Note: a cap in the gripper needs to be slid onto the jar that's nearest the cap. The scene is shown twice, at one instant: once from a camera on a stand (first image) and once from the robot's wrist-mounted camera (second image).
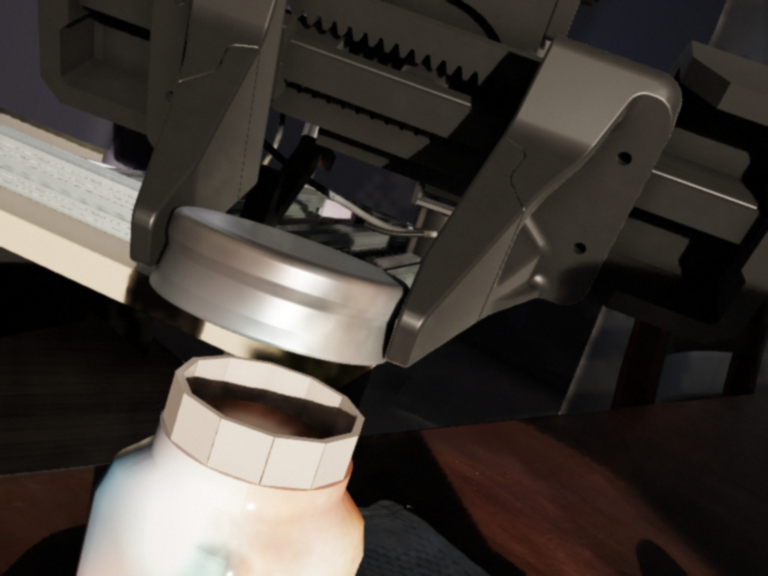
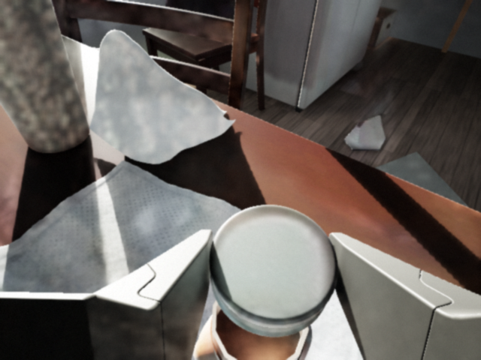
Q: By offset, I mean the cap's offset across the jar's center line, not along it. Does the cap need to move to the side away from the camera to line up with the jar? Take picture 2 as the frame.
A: No
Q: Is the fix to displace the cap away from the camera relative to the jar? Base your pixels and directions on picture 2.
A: No
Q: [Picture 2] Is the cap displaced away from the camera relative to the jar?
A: Yes
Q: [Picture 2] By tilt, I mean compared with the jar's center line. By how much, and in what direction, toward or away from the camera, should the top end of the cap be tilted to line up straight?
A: 5° away from the camera
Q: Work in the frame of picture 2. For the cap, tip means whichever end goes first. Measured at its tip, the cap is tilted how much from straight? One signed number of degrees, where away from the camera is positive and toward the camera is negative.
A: +5°
